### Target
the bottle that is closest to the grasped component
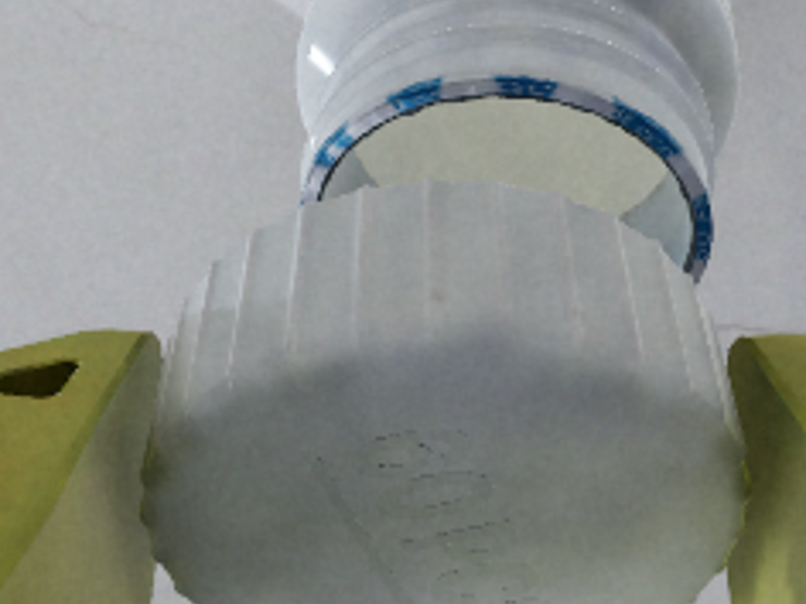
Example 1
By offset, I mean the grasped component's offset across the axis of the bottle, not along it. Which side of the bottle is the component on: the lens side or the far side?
the far side
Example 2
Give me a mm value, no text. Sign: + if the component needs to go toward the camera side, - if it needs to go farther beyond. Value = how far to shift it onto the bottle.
0.8
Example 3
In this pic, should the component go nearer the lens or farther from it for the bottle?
Nearer
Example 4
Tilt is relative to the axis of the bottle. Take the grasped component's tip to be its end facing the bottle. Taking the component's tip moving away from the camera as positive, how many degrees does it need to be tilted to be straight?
-4.9°
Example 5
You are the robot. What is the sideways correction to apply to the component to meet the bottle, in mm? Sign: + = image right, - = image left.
+3.6 mm
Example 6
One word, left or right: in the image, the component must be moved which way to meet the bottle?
right
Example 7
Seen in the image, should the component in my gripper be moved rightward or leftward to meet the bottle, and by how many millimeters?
Rightward, 3.6 mm
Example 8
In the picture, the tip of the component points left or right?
left
